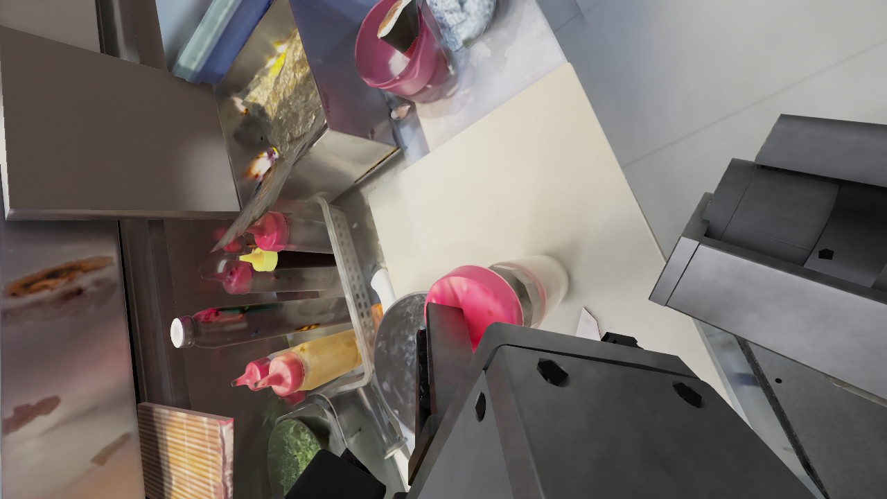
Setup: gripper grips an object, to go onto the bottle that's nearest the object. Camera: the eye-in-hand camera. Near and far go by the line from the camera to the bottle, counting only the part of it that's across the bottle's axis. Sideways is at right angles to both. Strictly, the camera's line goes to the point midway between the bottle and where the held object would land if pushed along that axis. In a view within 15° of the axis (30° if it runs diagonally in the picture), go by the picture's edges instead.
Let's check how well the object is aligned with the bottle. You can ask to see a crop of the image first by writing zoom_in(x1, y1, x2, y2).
zoom_in(390, 220, 570, 400)
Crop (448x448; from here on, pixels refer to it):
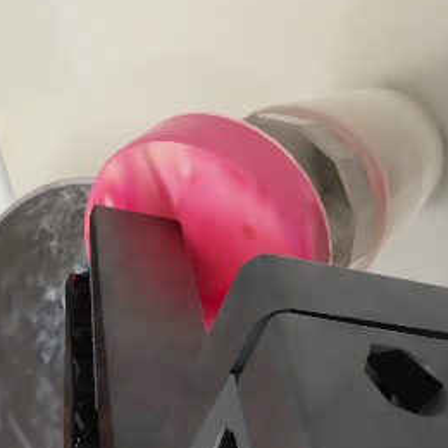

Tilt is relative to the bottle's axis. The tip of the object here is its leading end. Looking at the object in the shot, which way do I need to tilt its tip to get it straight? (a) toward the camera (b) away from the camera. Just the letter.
b

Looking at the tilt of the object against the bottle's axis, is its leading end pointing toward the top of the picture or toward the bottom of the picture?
up

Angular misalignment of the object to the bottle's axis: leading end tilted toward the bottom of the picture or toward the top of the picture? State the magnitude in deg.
10 degrees up

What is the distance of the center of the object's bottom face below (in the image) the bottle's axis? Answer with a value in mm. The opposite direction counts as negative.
0.3
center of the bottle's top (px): (260,213)
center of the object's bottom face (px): (217,229)
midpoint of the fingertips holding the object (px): (122,256)
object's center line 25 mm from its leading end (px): (161,268)
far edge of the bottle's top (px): (181,240)
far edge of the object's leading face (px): (131,255)
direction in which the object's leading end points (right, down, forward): [0.58, -0.20, 0.79]
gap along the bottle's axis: 26.9 mm
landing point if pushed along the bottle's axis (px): (259,215)
